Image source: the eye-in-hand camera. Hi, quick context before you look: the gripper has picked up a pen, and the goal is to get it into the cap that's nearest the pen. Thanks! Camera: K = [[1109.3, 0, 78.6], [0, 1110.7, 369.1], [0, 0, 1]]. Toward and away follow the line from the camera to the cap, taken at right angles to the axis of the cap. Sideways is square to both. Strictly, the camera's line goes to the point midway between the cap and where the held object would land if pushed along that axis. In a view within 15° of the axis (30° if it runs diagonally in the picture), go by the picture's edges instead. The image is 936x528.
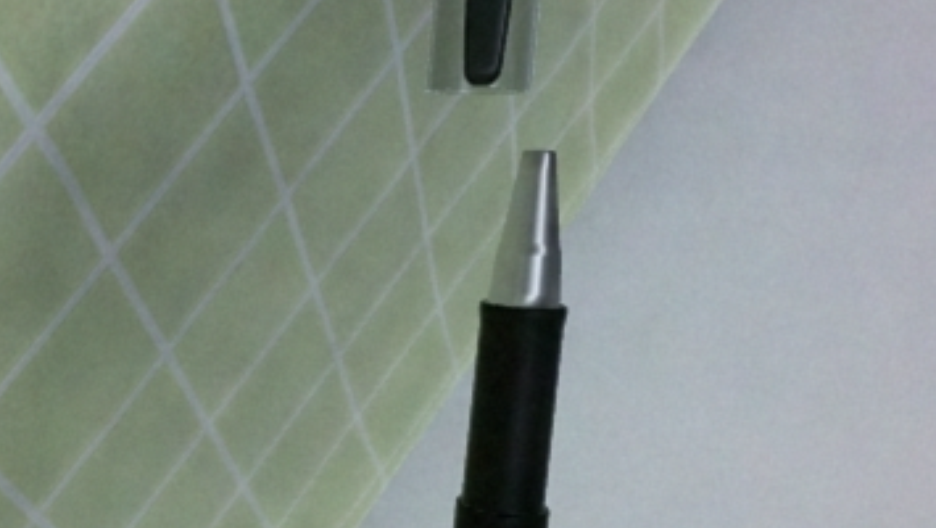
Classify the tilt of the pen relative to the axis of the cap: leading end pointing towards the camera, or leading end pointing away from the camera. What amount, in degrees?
Away, 1 degree

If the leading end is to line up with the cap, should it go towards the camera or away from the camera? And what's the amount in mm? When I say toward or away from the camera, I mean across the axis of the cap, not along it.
Hard to tell from this view: somewhere between 10.0 mm towards and 7.0 mm away. I'd look again from closer, or from another side.
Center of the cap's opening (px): (477, 91)
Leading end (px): (539, 150)
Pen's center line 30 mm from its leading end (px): (508, 442)
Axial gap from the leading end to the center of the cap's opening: 5.3 mm
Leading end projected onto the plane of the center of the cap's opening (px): (544, 95)
